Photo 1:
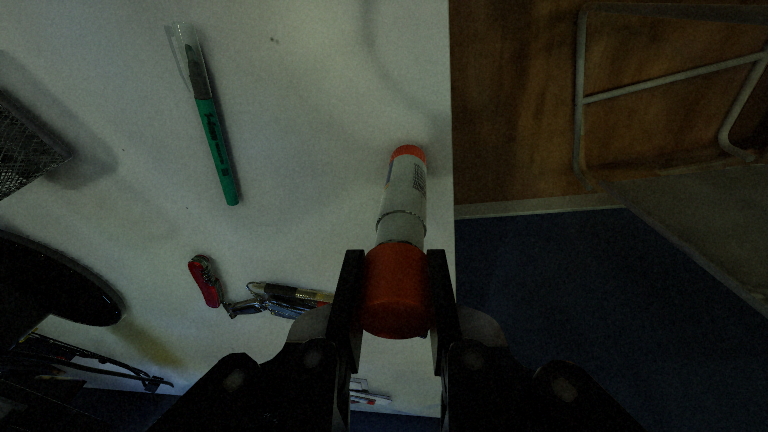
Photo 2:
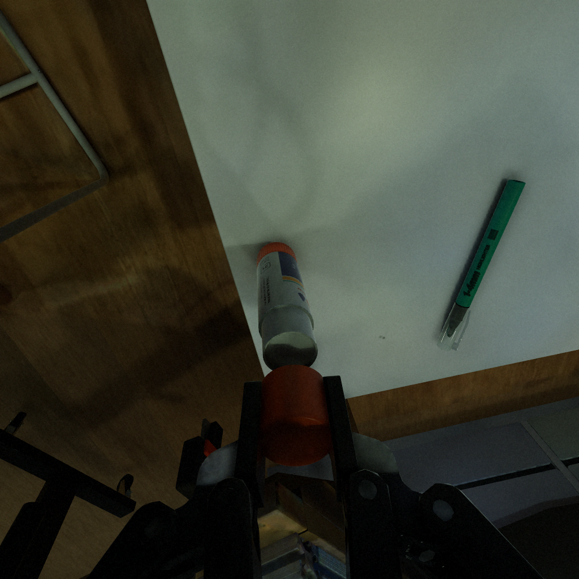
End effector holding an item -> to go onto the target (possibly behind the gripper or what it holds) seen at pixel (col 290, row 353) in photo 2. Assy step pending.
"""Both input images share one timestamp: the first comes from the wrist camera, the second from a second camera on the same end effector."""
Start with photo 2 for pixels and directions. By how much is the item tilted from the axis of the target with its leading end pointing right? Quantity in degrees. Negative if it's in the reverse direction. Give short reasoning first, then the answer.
Leading end at (293, 389)
20 mm back along its center line: (295, 430)
If it were straight, that would be at (299, 431)
The difference has a component of 3.4 px left
At about 2.77 px/mm, that's 3.4 / 2.77 = 1.2 mm
Its rear end leans asin(1.2 / 20) = 3° that way, so its leading end points right
Answer: 3
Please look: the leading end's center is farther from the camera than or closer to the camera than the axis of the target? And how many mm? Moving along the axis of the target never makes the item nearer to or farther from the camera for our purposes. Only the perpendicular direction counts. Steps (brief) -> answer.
Photo 2: leading end at (293, 389), target at (290, 353)
Photo 1: leading end at (396, 264), target at (397, 257)
Let g be the gap along the axis, d the offset away from photo 2's camera, and s the offset to the right in photo 2
s ≈ -1.0 mm
In photo 2 it looks 14.6 mm out along the axis: 0.66 g + 0.75 d = 14.6
In photo 1 it looks 3.0 mm out along the axis: 0.74 g - 0.66 d + 0.1 s = 3.0
Solving: g = 12.1 mm, d = 8.8 mm
Answer: 8.8 mm farther
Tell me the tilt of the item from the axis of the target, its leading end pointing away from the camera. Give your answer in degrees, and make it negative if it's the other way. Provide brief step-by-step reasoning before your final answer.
Leading end at (293, 389)
20 mm back along its center line: (295, 430)
If it were straight, that would be at (299, 431)
The difference has a component of 1.2 px closer to the camera
At about 1.8 px/mm, that's 1.2 / 1.8 = 0.7 mm
Its rear end leans asin(0.7 / 20) = 2° that way, so its leading end points farther from the camera
Answer: 2
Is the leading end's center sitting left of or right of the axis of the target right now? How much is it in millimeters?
1.0 mm left
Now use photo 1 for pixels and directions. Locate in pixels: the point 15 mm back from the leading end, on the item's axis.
(395, 296)
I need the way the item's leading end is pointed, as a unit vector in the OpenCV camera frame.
[0.06, -0.65, 0.76]
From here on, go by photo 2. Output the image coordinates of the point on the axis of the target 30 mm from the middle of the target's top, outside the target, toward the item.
(298, 410)
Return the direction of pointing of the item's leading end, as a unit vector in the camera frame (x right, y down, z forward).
[-0.03, -0.47, 0.88]
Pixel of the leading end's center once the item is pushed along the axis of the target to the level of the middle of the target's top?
(290, 369)
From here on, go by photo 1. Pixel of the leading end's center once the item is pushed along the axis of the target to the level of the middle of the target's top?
(398, 244)
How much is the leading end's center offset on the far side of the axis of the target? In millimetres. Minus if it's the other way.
-8.8
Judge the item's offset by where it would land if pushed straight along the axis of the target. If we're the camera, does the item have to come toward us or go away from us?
away from us
